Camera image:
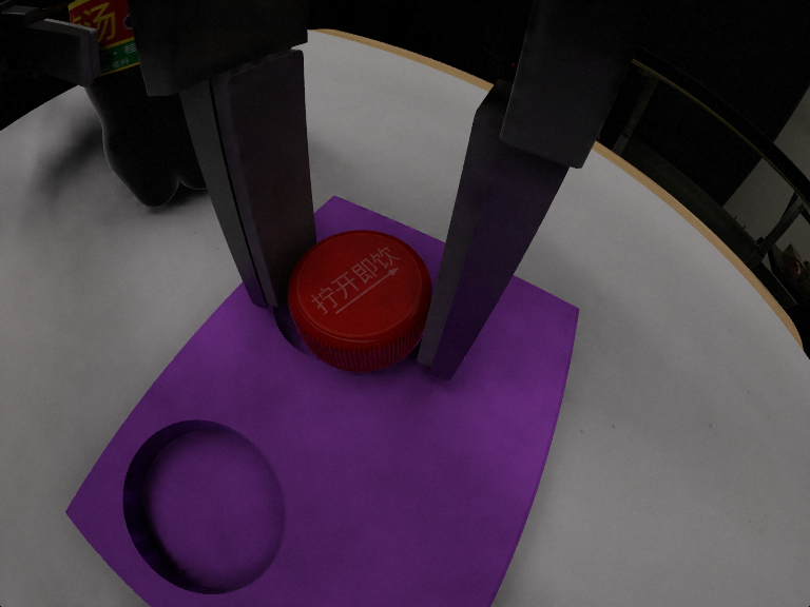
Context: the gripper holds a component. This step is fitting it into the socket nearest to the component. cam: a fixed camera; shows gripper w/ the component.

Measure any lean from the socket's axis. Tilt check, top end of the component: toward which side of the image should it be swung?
Right

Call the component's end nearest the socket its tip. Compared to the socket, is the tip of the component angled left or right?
Right.

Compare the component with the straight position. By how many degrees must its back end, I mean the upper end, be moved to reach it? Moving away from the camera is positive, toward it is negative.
+5°

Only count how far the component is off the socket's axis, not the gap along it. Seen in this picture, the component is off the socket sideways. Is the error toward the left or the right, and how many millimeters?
Toward the right, 4.0 mm

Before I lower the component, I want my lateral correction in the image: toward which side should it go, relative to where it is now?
The left.

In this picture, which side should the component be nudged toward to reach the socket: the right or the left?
It should be nudged toward the left.

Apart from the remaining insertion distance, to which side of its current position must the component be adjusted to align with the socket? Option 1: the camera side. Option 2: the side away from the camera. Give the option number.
2

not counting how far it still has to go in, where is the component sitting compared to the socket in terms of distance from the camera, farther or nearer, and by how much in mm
nearer, 5.2 mm

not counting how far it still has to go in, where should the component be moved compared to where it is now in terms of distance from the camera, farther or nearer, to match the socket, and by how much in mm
farther, 5.2 mm
